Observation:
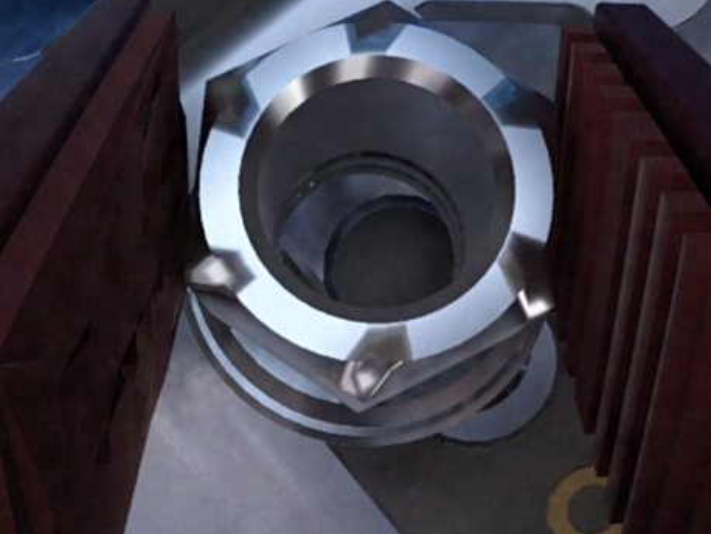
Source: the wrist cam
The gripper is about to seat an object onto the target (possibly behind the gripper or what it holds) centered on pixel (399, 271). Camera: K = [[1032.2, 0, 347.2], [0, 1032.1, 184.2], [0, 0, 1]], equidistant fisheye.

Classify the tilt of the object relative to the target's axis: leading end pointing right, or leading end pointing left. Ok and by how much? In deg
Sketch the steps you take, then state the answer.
Leading end at x=366, y=259
20 mm back along its center line: x=374, y=203
If it were straight, that would be at x=366, y=266
The difference has a component of 8.7 px right
At about 14.98 px/mm, that's 8.7 / 14.98 = 0.6 mm
Its rear end leans asin(0.6 / 20) = 2° that way, so its leading end points left
Final answer: 2° left
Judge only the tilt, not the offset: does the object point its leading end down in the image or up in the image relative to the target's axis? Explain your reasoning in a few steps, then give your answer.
Leading end at x=366, y=259
20 mm back along its center line: x=374, y=203
If it were straight, that would be at x=366, y=266
The difference has a component of 62.5 px up in the image
At about 14.97 px/mm, that's 62.5 / 14.97 = 4.2 mm
Its rear end leans asin(4.2 / 20) = 12° that way, so its leading end points down in the image
Final answer: down
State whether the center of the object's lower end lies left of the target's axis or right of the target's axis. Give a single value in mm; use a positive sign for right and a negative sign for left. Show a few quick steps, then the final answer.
Leading end at x=366, y=259, target at x=399, y=271
Gap along the axis ≈ 8.8 mm
Pushed straight on, it lands at x=366, y=257
Its miss has a component of 33.1 px left
Scale that way ≈ 10.59 px/mm
Offset = 33.1 / 10.59 = 3.1 mm
Final answer: -3.1
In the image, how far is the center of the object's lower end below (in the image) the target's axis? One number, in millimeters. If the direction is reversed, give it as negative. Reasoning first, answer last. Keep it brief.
Leading end at x=366, y=259, target at x=399, y=271
Gap along the axis ≈ 8.8 mm
Pushed straight on, it lands at x=366, y=257
Its miss has a component of 14.2 px up in the image
Scale that way ≈ 10.58 px/mm
Offset = 14.2 / 10.58 = 1.3 mm
Final answer: -1.3
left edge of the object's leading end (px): x=181, y=257
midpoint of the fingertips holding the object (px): x=371, y=142
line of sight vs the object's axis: 11°
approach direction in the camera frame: [0.02, 0.05, 1.00]
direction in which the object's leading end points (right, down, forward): [-0.01, 0.26, 0.97]
